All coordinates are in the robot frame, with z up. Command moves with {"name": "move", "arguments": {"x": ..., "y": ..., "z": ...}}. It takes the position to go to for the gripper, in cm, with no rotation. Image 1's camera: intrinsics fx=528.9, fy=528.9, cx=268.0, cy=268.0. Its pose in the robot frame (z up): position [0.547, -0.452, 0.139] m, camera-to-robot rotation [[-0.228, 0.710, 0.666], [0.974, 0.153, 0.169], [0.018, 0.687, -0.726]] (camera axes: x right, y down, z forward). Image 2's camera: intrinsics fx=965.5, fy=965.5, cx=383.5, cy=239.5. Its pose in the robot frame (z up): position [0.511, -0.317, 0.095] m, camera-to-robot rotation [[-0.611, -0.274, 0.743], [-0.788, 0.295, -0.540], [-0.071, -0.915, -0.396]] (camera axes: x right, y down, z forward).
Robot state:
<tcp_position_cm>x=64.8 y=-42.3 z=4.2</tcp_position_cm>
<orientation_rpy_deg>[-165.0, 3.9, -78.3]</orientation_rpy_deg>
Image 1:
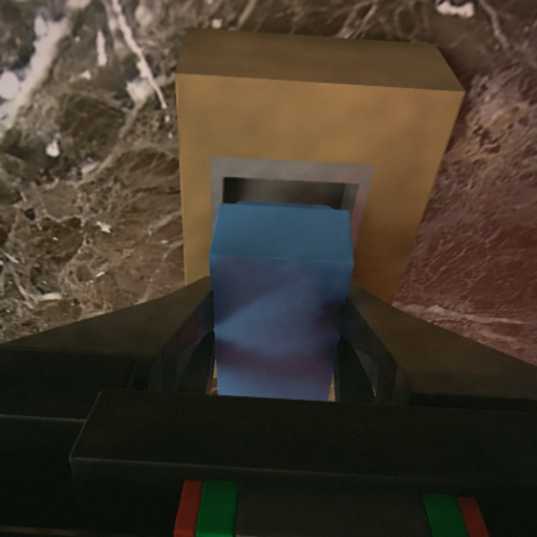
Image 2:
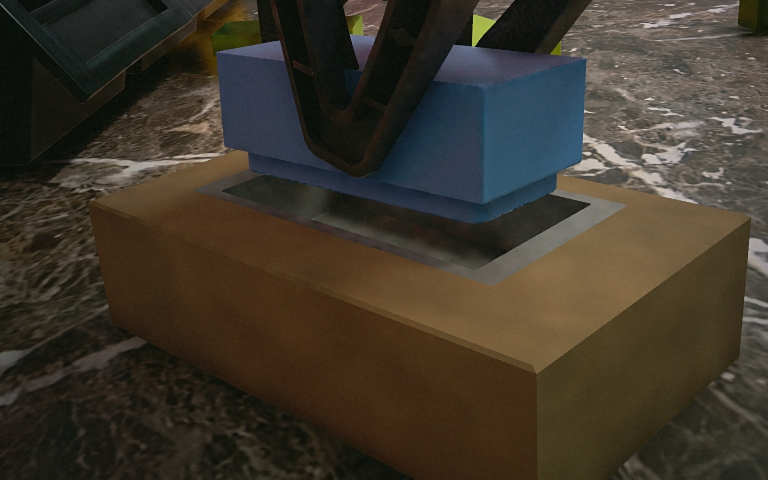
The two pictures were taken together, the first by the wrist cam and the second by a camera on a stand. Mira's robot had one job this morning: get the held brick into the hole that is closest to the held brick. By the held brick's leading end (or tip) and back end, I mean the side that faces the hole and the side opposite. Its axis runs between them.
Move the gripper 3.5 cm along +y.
{"name": "move", "arguments": {"x": 64.8, "y": -38.8, "z": 4.2}}
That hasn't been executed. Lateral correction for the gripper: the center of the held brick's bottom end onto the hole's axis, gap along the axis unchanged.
{"name": "move", "arguments": {"x": 64.8, "y": -42.3, "z": 4.2}}
